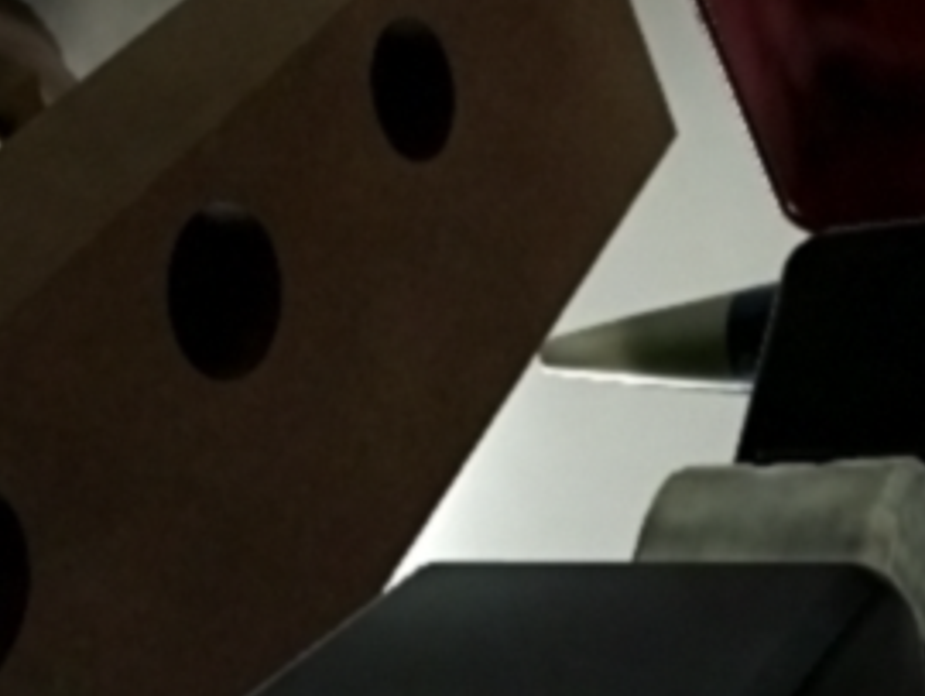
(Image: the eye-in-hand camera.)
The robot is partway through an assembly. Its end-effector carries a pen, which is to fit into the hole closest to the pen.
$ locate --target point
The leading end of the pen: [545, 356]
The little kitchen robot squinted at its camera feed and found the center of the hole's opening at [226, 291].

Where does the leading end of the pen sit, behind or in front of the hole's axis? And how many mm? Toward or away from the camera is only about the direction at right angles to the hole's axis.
Behind, 4.8 mm
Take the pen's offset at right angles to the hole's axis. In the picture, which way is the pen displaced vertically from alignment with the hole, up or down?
Down
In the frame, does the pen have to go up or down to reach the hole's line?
It has to go up in the frame.
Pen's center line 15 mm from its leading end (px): [703, 345]
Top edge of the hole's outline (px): [223, 201]
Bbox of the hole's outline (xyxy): [166, 202, 282, 381]
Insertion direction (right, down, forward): [-0.88, 0.17, 0.44]
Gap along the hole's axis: 30.3 mm
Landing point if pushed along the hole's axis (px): [263, 376]
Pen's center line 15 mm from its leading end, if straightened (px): [703, 345]
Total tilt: 0 deg
